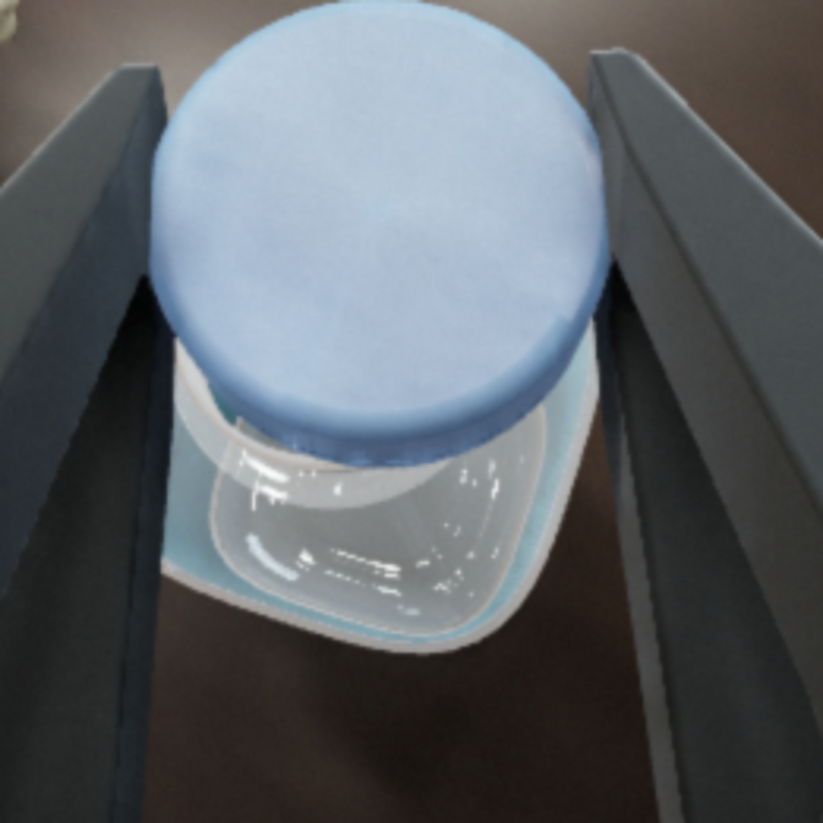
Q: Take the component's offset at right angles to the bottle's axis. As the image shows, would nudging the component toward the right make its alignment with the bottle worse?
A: Yes
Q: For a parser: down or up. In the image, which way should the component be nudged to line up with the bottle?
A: up
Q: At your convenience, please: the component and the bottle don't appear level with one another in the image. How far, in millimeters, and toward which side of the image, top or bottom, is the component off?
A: Toward the bottom, 1.5 mm
